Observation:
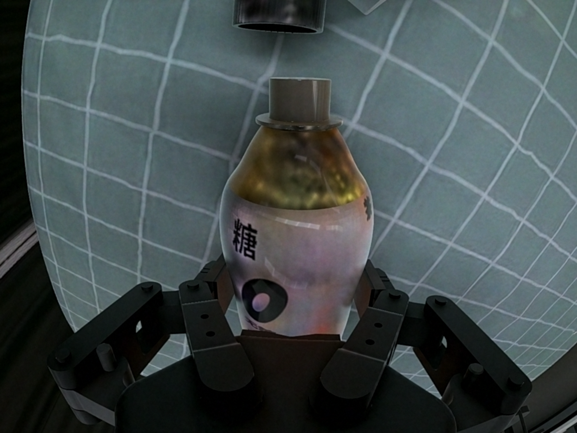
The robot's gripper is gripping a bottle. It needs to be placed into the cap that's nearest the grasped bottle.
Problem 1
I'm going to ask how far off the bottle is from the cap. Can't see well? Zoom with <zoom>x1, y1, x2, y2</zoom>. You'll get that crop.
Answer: <zoom>170, 0, 450, 280</zoom>
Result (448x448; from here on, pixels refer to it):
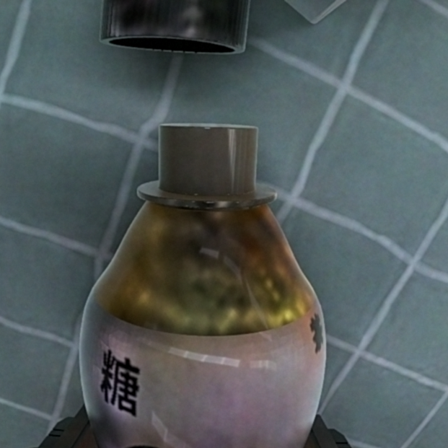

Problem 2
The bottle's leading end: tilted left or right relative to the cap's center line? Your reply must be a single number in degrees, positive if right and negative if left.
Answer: -4.3

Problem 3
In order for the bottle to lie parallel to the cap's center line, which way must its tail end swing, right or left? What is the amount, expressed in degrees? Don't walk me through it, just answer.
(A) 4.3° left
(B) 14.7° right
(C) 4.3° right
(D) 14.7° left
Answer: A

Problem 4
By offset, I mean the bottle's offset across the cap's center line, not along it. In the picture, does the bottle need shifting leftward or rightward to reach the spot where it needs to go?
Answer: It needs shifting leftward.

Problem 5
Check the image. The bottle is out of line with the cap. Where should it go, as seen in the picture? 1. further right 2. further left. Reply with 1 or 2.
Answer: 2

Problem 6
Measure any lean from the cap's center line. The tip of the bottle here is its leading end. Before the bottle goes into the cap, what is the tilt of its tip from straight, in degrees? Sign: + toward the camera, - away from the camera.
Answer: -1.7°
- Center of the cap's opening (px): (171,45)
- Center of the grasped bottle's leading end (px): (208,124)
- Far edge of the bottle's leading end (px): (206,123)
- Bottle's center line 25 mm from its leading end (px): (206,230)
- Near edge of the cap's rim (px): (169,37)
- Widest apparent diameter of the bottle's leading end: 99 px
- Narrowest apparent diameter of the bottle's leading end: 4 px
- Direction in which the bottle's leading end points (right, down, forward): [0.01, -0.87, -0.50]
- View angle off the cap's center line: 84.0°
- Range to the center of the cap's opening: 10.7 cm
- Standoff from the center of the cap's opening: 17.8 mm
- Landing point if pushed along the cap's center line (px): (215,47)
